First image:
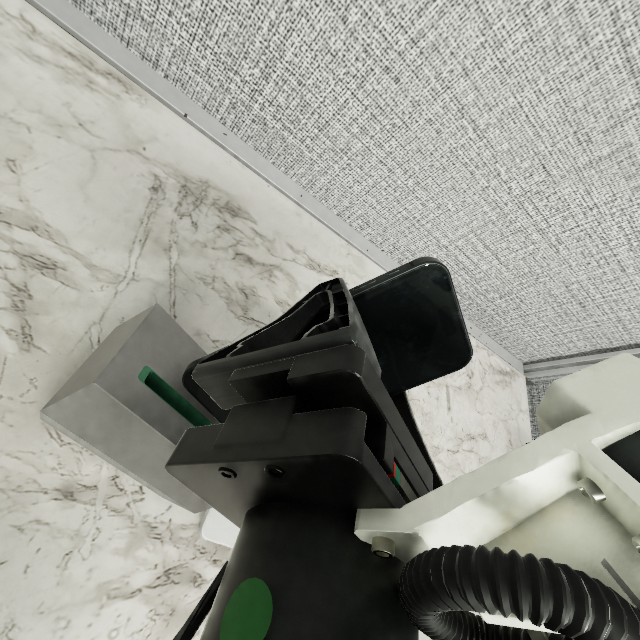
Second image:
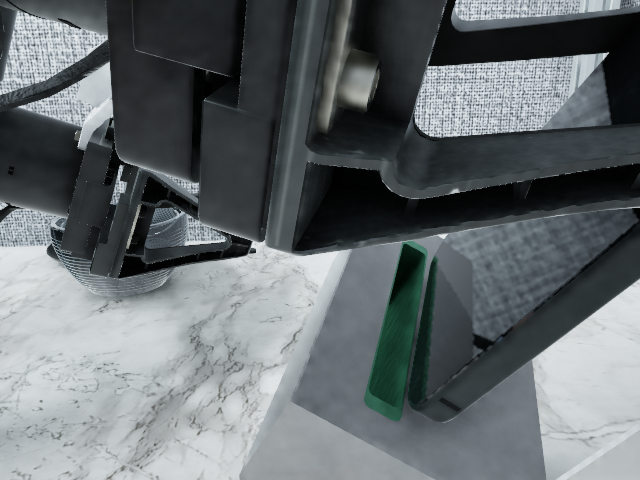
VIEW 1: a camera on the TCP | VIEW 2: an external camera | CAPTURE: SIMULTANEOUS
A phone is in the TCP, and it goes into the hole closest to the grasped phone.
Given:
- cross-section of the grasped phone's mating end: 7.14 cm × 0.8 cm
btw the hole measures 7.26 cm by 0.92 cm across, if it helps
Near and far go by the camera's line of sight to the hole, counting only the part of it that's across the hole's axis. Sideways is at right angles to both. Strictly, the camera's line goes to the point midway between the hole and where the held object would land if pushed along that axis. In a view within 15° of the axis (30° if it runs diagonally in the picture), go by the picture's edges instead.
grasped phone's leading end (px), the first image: [214, 413]
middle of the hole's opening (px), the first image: [195, 418]
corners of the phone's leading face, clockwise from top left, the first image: [183, 375], [243, 437], [242, 447], [179, 384]
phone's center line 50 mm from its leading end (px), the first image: [290, 381]
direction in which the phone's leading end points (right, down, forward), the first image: [-0.90, 0.41, 0.18]
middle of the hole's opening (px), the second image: [402, 310]
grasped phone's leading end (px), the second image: [429, 328]
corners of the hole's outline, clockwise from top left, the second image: [403, 242], [426, 254], [400, 410], [367, 392]
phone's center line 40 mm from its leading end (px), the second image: [526, 235]
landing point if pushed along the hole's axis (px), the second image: [420, 338]
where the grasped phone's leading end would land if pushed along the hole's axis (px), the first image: [208, 416]
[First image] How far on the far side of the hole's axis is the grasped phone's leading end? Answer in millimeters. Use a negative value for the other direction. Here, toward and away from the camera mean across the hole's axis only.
+10
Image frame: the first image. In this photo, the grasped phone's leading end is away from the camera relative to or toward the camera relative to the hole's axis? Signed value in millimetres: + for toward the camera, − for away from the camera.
-10
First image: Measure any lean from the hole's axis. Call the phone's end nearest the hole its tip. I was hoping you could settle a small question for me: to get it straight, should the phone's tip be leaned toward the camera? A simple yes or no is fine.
No
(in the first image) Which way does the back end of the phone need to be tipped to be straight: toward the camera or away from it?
The back end needs to be tipped toward the camera.
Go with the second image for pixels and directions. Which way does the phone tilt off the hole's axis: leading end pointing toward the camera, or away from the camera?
away
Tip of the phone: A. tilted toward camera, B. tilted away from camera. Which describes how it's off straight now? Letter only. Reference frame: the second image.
B
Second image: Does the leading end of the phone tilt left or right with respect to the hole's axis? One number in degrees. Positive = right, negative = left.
-5
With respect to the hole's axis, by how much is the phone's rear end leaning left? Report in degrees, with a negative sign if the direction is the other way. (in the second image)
-5
